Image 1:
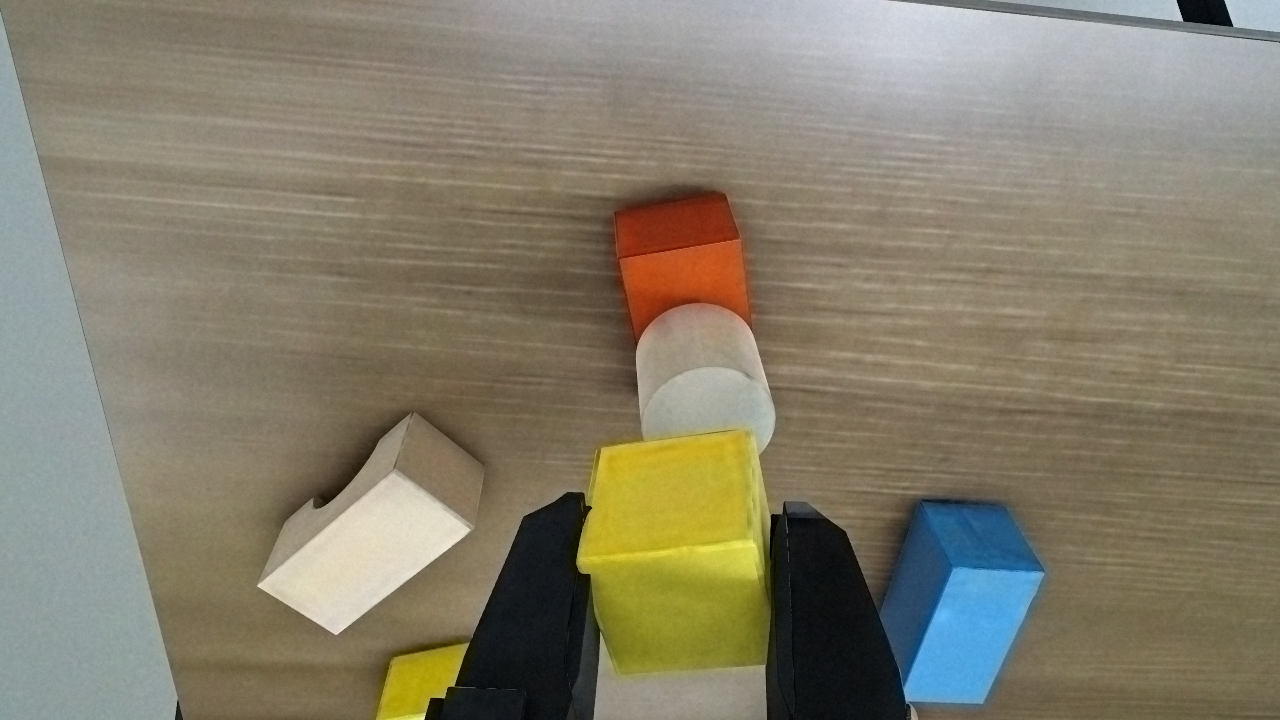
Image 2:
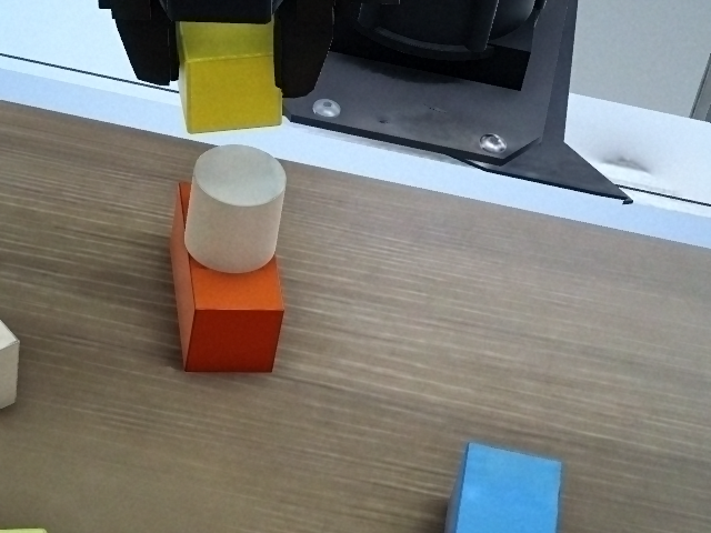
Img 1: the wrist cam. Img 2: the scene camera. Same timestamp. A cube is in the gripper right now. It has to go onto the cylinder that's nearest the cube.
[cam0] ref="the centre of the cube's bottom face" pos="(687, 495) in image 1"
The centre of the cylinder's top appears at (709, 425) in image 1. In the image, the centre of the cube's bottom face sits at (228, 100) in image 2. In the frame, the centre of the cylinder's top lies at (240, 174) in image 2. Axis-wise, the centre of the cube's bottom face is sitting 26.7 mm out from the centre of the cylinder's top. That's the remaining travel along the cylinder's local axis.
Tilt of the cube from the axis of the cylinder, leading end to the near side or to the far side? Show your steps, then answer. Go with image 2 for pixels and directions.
Leading end at (228, 100)
20 mm back along its center line: (228, 50)
If it were straight, that would be at (236, 49)
The difference has a component of 1.5 px to the near side
At about 2.0 px/mm, that's 1.5 / 2.0 = 0.8 mm
Its rear end leans asin(0.8 / 20) = 2° that way, so its leading end points to the far side
Answer: Far side
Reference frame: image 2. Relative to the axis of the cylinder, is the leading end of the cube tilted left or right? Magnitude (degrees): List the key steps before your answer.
Leading end at (228, 100)
20 mm back along its center line: (228, 50)
If it were straight, that would be at (236, 49)
The difference has a component of 7.7 px left
At about 3.3 px/mm, that's 7.7 / 3.3 = 2.3 mm
Its rear end leans asin(2.3 / 20) = 7° that way, so its leading end points right
Answer: Right, 7°
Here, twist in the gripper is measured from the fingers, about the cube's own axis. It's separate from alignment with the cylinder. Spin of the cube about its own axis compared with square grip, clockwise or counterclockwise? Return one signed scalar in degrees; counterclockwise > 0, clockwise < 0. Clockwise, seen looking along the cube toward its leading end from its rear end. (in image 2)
+11
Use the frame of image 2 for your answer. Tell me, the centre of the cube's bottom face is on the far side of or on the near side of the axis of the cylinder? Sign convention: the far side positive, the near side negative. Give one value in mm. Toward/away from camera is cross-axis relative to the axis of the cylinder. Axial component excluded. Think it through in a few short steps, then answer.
Image 2: leading end at (228, 100), cylinder at (240, 174)
Image 1: leading end at (687, 495), cylinder at (709, 425)
Let g be the gap along the axis, d the offset away from image 2's camera, and s the offset to the right in image 2
s ≈ -7.2 mm
In image 2 it looks 22.0 mm out along the axis: 0.76 g + 0.65 d = 22.0
In image 1 it looks 12.4 mm out along the axis: 0.59 g - 0.79 d + 0.17 s = 12.4
Solving: g = 26.7 mm, d = 2.7 mm
Answer: +2.7
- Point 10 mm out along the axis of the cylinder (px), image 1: (714, 452)
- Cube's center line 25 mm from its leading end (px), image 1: (683, 595)
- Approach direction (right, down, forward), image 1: [-0.04, -0.52, 0.86]
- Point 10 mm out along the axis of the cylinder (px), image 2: (244, 150)
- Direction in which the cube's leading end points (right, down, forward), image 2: [-0.04, 0.71, 0.70]
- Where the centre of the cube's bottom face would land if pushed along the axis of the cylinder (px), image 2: (218, 165)
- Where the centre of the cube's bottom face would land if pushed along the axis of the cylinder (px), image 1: (676, 415)
